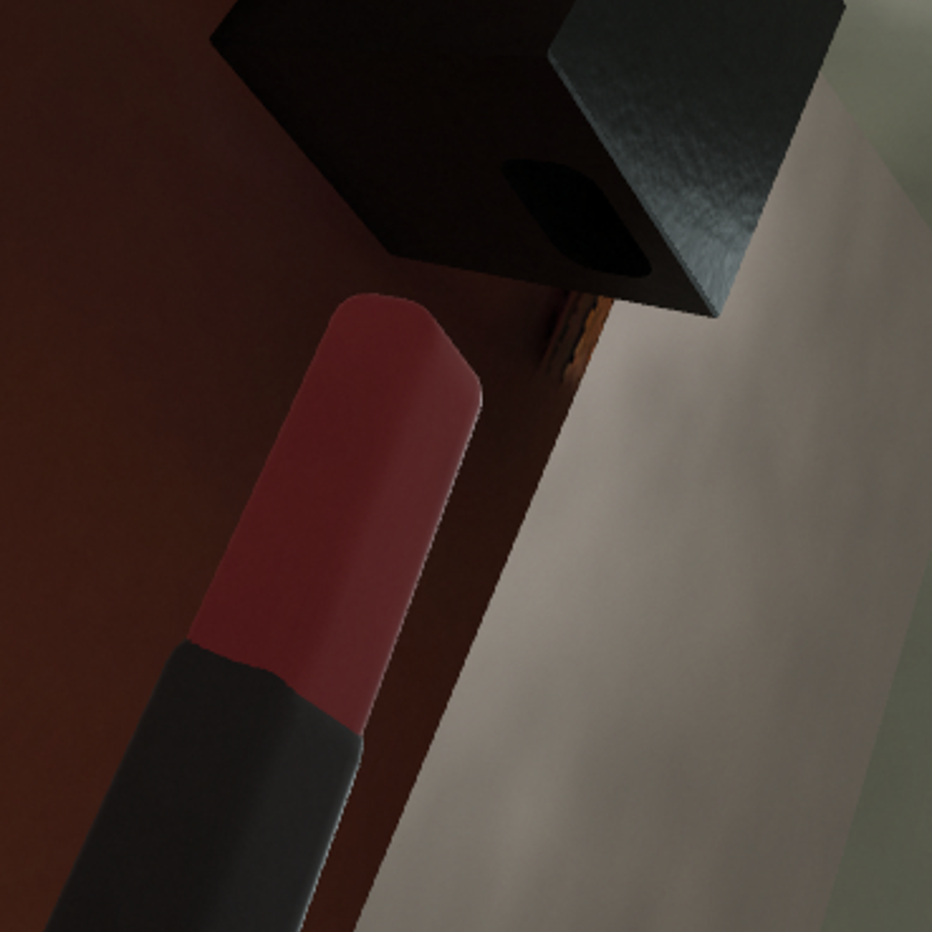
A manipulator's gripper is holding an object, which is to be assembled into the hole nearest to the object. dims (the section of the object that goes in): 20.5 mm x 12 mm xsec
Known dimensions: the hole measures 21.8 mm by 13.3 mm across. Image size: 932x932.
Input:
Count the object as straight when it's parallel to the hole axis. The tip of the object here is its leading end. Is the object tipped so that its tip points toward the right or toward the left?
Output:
Its tip points toward the left.
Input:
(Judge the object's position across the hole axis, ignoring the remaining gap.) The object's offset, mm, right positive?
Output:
-9.5 mm
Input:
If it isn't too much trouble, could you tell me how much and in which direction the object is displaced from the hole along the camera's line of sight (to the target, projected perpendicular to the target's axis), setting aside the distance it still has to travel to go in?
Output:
3.9 mm toward the camera
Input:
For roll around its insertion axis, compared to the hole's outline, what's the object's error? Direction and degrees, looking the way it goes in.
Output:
Clockwise 8°
